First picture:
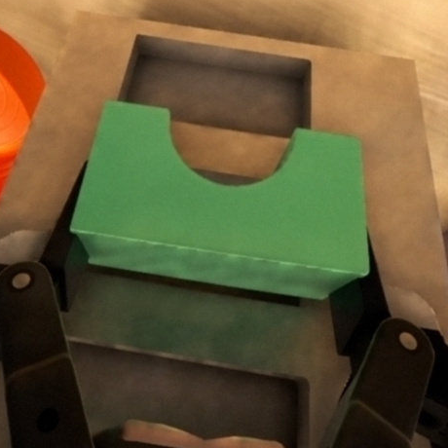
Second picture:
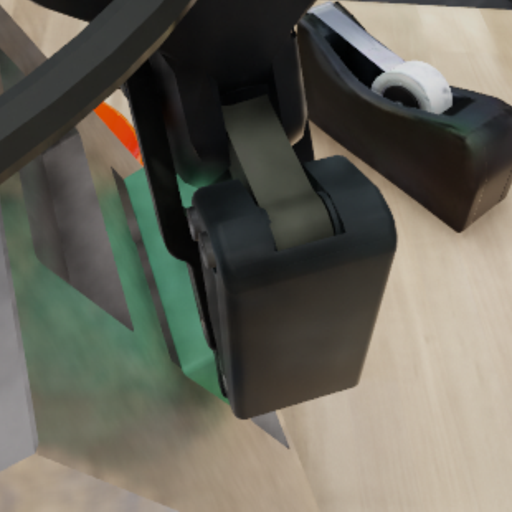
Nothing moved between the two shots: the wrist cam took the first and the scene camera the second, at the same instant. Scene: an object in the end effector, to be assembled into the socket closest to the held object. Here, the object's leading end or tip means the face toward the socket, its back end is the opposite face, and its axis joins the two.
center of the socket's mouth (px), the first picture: (196, 224)
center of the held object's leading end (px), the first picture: (213, 221)
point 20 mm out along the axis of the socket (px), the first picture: (200, 203)
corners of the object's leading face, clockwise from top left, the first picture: (116, 153), (323, 183), (325, 301), (87, 265)
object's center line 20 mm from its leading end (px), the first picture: (218, 201)
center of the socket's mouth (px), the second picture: (167, 280)
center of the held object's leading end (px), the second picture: (178, 292)
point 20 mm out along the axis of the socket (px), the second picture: (221, 251)
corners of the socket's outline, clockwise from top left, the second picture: (109, 164), (166, 225), (229, 404), (168, 359)
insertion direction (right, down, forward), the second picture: [-0.87, 0.48, 0.16]
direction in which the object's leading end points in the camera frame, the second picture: [-0.86, 0.48, 0.18]
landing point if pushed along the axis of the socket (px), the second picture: (173, 295)
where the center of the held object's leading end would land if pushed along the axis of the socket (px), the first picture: (212, 223)
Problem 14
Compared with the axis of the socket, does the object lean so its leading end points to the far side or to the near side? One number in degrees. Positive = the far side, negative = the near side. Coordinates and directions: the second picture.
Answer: 1
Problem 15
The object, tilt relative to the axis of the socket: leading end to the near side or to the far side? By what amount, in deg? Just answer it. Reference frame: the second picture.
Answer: far side, 1°
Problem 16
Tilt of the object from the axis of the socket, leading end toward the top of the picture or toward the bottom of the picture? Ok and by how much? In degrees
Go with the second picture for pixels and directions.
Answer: down, 1°
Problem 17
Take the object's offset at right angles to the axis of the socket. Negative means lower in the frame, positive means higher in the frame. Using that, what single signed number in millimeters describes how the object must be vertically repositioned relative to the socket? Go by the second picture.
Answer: +5 mm
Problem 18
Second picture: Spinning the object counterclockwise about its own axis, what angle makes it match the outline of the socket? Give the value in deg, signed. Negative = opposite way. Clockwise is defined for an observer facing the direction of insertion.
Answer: -1
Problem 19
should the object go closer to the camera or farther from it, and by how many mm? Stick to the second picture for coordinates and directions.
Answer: farther from the camera, 2 mm
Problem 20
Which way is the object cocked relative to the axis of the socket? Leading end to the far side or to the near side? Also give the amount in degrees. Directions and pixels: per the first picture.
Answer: far side, 2°
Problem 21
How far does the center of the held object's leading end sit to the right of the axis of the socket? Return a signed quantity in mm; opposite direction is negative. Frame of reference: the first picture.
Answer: 5
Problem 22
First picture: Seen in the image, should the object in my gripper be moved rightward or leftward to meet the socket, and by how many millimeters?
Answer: Leftward, 5 mm
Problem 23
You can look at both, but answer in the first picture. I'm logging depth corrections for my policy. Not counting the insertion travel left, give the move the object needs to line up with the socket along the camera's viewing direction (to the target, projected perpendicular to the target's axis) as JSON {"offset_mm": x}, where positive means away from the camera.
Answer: {"offset_mm": -2}
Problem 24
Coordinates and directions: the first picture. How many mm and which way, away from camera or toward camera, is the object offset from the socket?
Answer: 2 mm away from the camera.
